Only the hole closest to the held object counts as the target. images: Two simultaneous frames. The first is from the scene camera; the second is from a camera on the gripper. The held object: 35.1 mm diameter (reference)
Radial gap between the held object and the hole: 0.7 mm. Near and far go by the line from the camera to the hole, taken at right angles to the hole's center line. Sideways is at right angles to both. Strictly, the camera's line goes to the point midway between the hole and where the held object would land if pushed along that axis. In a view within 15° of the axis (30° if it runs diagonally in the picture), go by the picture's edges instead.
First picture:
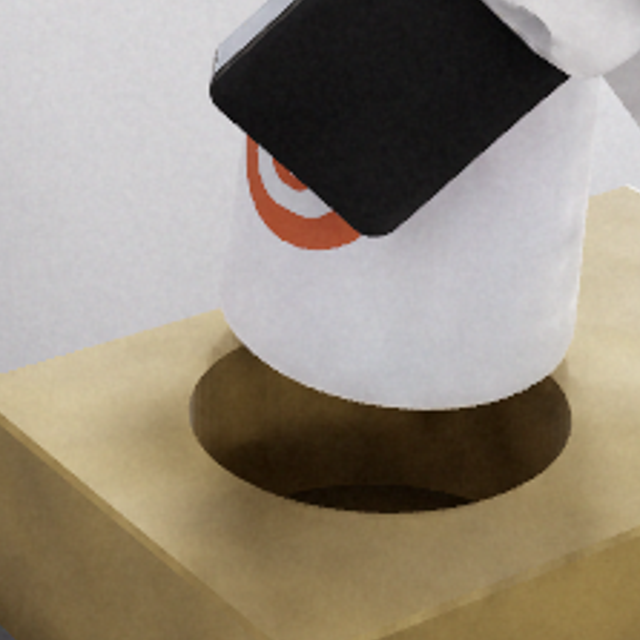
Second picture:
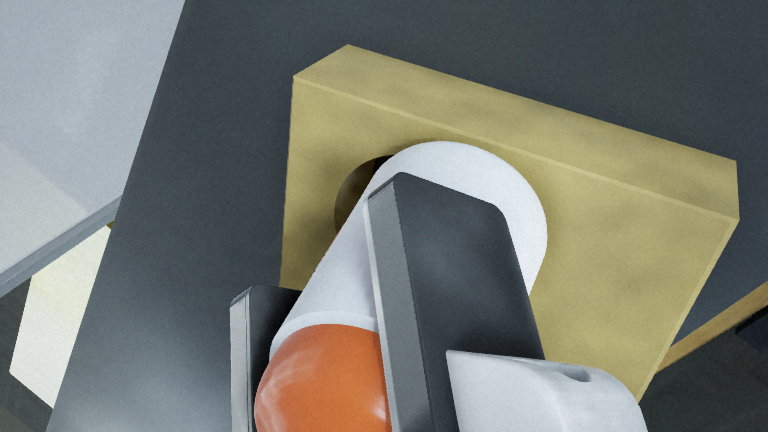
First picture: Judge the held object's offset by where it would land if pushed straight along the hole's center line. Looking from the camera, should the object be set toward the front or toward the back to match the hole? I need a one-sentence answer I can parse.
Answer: It should be set toward the front.

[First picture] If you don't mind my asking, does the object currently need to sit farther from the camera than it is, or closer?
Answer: closer

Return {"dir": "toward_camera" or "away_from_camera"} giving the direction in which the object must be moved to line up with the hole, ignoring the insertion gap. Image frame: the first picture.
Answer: {"dir": "toward_camera"}

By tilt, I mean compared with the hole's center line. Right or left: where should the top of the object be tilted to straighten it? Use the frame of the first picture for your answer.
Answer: left

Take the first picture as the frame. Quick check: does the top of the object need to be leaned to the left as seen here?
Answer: Yes.

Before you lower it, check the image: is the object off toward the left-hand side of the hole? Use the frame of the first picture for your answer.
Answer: No

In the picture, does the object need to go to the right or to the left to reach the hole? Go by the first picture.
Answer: It needs to go to the left.
